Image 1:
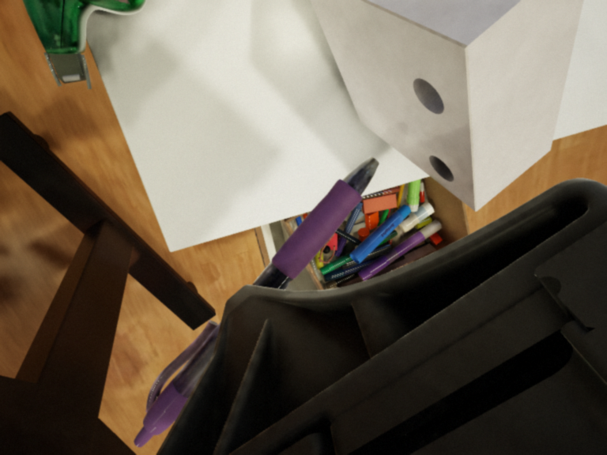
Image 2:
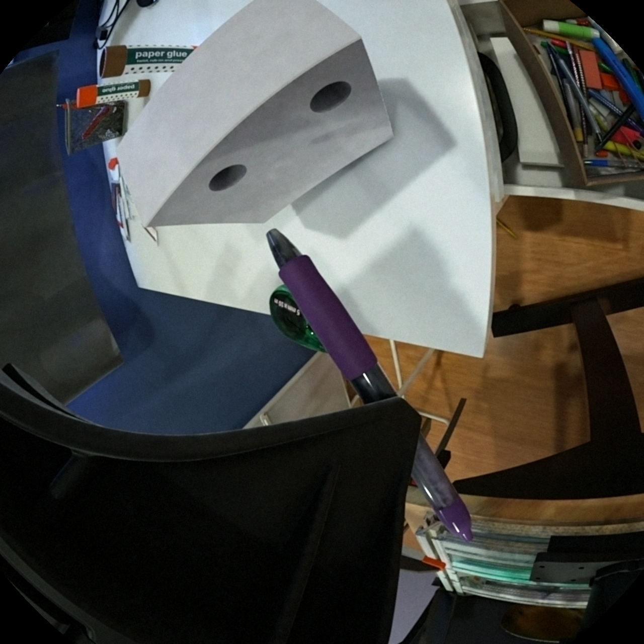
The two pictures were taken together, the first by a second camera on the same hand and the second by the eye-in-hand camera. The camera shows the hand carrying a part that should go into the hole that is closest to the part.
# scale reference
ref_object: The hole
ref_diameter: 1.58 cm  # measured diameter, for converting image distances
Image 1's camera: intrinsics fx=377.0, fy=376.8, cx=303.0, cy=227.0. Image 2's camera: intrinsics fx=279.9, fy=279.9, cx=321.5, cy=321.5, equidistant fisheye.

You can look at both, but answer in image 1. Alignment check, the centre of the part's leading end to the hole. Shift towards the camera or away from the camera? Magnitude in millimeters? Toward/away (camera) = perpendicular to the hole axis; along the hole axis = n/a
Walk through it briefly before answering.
Image 1: leading end at (374, 160), hole at (428, 96)
Image 2: leading end at (271, 232), hole at (227, 178)
Let g be the gap along the axis, d the offset away from image 1's camera, and s the offset downward in image 1
s ≈ 5.2 mm
In image 1 it looks 27.6 mm out along the axis: 0.92 g + 0.4 d - 0.01 s = 27.6
In image 2 it looks 3.6 mm across the axis (right is positive): 0.98 d + 0.18 s = 3.6
Solving: g = 28.9 mm, d = 2.7 mm
Final answer: Towards, 2.7 mm
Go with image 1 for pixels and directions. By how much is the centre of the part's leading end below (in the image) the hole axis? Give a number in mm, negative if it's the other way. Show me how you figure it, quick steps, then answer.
Leading end at (374, 160), hole at (428, 96)
Gap along the axis ≈ 29.0 mm
Pushed straight in, it lands at (434, 109)
Its miss has a component of 14.2 px down in the image
Scale that way ≈ 2.71 px/mm
Offset = 14.2 / 2.71 = 5.2 mm
Final answer: 5.2
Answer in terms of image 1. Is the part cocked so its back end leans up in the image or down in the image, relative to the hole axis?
Down
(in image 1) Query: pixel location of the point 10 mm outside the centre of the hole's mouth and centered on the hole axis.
(407, 114)
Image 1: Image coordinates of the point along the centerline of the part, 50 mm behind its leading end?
(289, 261)
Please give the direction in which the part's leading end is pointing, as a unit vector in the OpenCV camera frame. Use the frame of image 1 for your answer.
[0.64, -0.77, -0.04]
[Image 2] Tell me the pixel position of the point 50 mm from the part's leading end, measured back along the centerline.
(354, 360)
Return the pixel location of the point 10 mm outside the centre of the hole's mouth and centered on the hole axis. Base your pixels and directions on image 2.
(239, 198)
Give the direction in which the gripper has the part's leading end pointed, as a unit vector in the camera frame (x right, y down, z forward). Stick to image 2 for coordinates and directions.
[-0.54, -0.84, 0.06]
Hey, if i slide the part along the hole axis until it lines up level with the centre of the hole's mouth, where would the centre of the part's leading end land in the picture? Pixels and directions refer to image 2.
(233, 168)
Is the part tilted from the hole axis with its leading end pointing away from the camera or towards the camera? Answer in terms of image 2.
Away
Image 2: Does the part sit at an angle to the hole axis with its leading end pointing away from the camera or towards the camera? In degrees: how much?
Away, 10°
